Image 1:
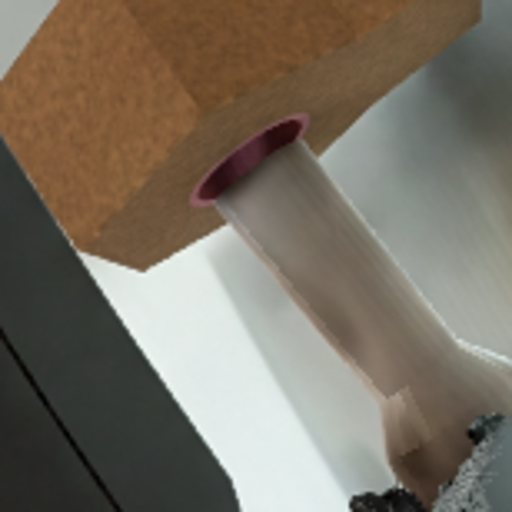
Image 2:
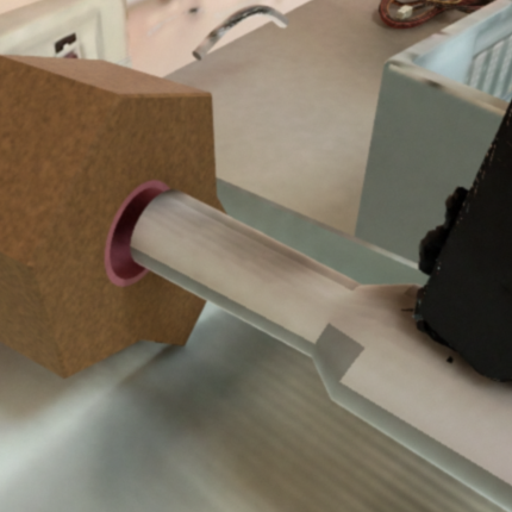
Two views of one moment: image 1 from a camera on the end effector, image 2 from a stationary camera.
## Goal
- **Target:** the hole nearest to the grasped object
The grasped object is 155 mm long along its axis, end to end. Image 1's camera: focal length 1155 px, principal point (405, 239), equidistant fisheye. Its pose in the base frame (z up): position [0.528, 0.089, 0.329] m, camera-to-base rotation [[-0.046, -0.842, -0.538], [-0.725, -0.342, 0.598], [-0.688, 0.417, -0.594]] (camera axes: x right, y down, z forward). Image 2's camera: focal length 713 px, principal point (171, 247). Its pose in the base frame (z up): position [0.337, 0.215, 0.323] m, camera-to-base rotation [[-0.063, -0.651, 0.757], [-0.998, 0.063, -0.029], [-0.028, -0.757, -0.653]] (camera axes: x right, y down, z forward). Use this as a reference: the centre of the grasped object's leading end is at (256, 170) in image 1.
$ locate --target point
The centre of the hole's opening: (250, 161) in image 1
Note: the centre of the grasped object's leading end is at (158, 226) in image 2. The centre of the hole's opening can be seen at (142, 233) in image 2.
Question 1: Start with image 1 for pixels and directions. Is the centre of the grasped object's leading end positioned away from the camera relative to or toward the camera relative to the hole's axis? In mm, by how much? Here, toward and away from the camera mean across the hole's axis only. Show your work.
Image 1: leading end at (256, 170), hole at (250, 161)
Image 2: leading end at (158, 226), hole at (142, 233)
Let g be the gap along the axis, d the offset away from image 1's camera, and s the offset to the right in image 1
s ≈ 0.0 mm
In image 1 it looks 1.7 mm out along the axis: 0.96 g + 0.27 d = 1.7
In image 2 it looks -2.4 mm across the axis (down is positive): 0.98 d + 0.18 s = -2.4
Solving: g = 2.5 mm, d = -2.4 mm
=> Toward, 2.4 mm
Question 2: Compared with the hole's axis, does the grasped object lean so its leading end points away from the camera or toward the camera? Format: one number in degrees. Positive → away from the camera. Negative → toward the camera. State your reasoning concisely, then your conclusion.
If it were straight, the grasped object would be seen about 75° from end-on
It's seen about 80° from end-on
Its back end leans 80 - 75 = 5° away from the camera, so its leading end points toward the camera
=> -5
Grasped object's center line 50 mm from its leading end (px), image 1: (452, 434)
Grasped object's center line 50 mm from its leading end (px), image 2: (397, 357)
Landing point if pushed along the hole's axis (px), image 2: (147, 222)
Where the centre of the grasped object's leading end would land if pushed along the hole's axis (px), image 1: (247, 157)
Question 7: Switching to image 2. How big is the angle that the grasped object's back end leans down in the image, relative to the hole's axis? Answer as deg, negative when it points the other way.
5
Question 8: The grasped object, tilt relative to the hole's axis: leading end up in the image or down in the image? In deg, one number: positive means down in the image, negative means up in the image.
-5
